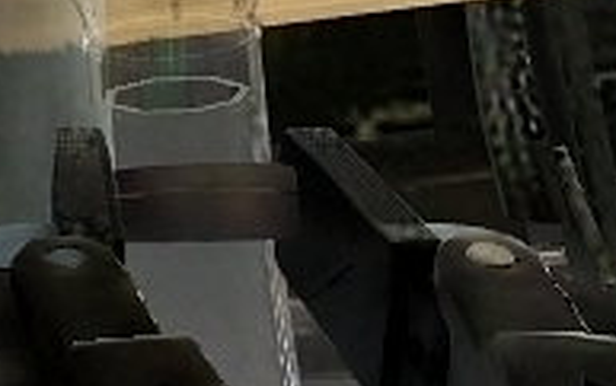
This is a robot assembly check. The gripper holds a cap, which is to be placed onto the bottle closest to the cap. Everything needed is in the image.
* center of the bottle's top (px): (174, 96)
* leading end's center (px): (198, 170)
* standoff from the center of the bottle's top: 10.0 mm
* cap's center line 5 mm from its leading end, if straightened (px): (201, 206)
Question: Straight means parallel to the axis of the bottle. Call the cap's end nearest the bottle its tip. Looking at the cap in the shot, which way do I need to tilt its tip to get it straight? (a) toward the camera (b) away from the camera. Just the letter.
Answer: b
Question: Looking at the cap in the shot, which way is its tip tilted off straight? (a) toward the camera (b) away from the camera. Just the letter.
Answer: a
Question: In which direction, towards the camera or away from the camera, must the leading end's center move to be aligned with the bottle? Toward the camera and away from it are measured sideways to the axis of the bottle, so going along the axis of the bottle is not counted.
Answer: towards
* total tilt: 6 degrees
